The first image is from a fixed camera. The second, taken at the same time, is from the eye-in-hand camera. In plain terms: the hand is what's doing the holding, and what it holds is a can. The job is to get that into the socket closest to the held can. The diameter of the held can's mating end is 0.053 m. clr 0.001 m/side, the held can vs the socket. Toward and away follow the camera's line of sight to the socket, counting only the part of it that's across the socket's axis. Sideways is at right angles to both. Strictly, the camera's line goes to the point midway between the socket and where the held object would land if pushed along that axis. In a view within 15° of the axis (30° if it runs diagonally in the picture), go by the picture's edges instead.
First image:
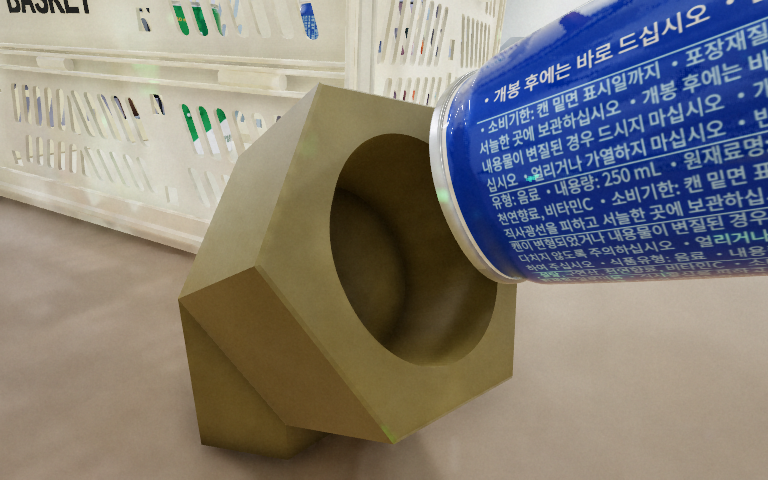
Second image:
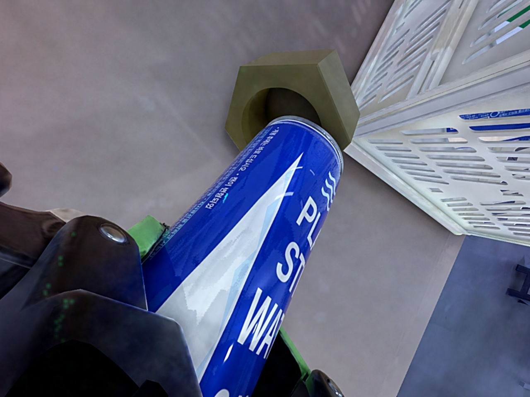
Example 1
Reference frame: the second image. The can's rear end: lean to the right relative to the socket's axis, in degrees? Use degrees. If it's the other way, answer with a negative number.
0

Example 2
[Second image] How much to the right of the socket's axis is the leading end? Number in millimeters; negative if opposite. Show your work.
Leading end at [298, 158], socket at [279, 134]
Gap along the axis ≈ 13.7 mm
Pushed straight in, it lands at [305, 147]
Its miss has a component of 28.4 px to the right
Scale that way ≈ 1.59 px/mm
Offset = 28.4 / 1.59 = 17.9 mm
Answer: 17.9

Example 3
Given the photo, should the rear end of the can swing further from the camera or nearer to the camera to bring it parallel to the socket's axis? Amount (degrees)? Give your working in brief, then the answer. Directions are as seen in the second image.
If it were straight, the can would be seen about 36° from end-on
It's seen about 43° from end-on
Its rear end leans 43 - 36 = 7° further from the camera, so its leading end points nearer to the camera
Answer: Nearer, 7°
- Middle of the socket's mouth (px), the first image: [427, 244]
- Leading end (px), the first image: [497, 177]
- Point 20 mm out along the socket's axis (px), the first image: [500, 222]
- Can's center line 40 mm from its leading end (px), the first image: [707, 123]
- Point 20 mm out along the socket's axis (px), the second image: [265, 150]
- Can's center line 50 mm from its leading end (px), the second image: [254, 224]
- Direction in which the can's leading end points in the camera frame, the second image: [0.48, -0.70, 0.54]
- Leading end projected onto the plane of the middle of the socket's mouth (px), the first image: [452, 195]

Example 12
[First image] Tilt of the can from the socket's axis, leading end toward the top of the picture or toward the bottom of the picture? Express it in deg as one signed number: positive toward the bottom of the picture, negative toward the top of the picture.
-7
